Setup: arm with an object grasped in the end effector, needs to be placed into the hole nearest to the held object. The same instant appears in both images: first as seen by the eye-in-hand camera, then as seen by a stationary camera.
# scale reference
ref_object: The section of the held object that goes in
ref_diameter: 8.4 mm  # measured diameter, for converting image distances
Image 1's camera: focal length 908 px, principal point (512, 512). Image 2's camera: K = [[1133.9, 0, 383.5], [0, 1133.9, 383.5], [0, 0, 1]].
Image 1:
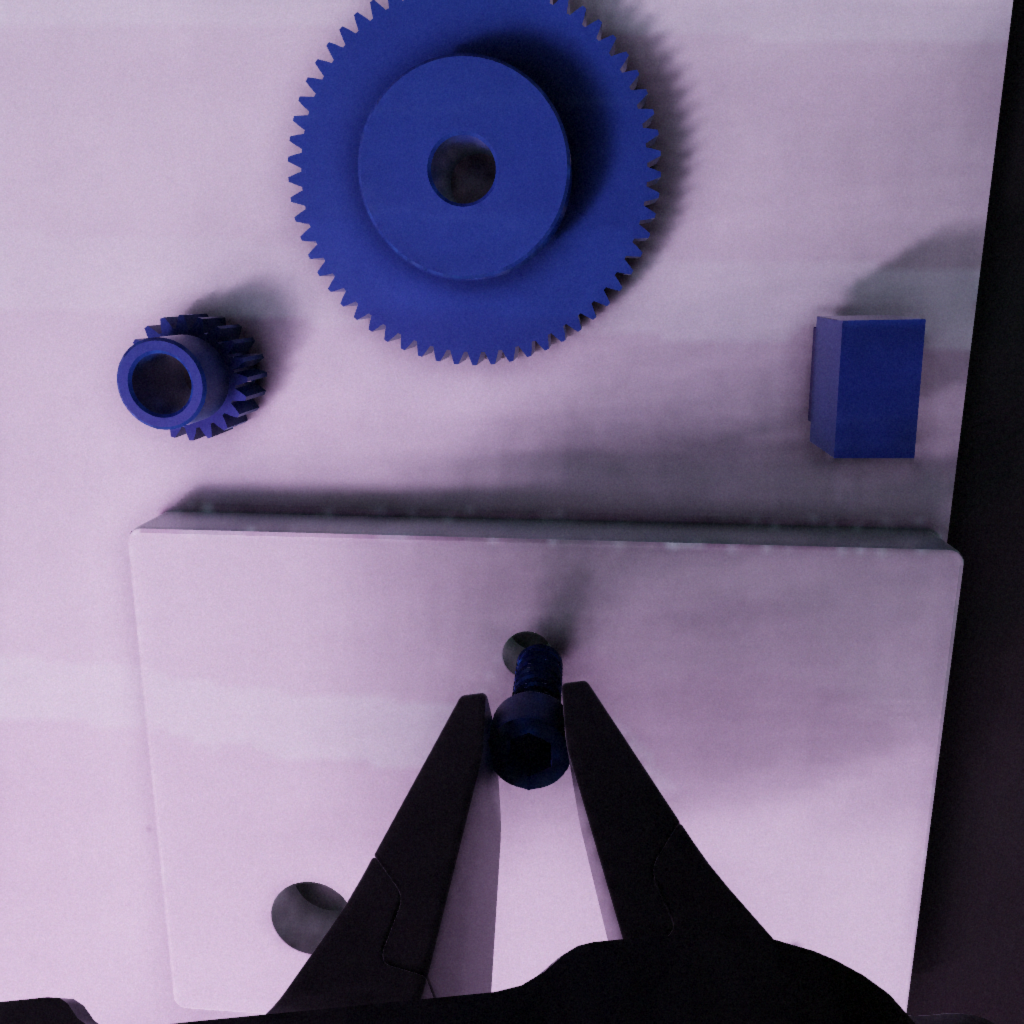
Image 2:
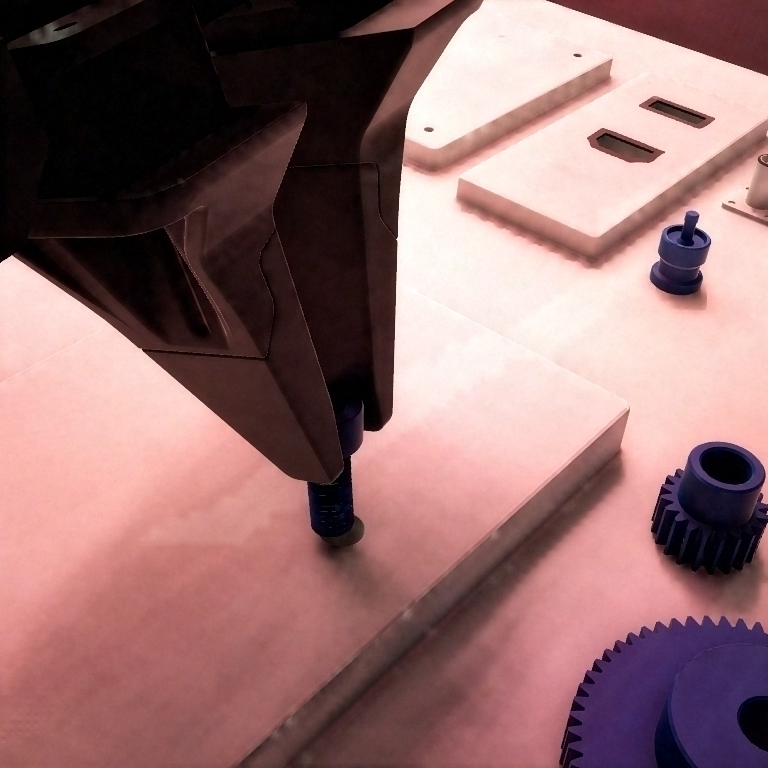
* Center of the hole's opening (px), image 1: (527, 655)
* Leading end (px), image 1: (539, 663)
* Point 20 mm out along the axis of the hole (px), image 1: (519, 703)
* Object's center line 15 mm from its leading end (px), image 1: (534, 706)
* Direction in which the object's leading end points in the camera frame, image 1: [0.08, -0.32, 0.94]
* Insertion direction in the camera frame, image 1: [0.09, -0.24, 0.97]
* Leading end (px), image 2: (332, 524)
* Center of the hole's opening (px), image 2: (341, 528)
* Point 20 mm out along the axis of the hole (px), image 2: (345, 452)
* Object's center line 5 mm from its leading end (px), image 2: (331, 504)
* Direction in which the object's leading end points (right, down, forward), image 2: [0.00, 0.81, 0.58]
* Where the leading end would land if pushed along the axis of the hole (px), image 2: (332, 534)
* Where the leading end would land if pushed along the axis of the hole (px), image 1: (540, 656)
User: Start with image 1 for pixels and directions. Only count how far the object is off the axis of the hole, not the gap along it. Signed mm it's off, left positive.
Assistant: -2.4 mm
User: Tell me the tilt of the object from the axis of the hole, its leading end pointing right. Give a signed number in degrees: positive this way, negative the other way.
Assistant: -1
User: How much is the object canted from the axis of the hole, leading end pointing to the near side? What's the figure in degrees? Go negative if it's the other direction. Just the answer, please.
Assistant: +5
